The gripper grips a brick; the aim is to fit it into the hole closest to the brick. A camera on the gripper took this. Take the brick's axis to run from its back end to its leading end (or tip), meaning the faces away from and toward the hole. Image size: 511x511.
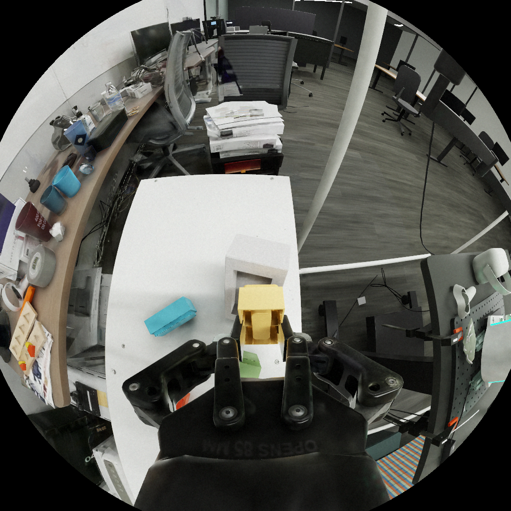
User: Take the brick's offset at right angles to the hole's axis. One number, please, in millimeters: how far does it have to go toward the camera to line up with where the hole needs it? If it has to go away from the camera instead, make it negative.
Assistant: -2.9 mm
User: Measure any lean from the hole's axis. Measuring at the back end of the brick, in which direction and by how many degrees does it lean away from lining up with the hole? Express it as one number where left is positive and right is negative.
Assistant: -11°
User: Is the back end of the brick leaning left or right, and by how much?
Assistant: Right, 11°
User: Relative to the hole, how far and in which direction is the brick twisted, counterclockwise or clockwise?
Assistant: It's twisted 8° counterclockwise.
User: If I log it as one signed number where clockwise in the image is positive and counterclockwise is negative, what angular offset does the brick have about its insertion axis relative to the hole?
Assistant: -8°
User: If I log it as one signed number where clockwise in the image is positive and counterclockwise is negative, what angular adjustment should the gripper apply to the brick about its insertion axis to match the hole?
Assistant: 8°
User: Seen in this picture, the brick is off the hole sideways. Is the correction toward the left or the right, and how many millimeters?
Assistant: Toward the left, 11.6 mm
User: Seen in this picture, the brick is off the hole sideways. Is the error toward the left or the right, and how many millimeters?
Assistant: Toward the right, 11.6 mm
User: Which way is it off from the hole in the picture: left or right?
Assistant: Right
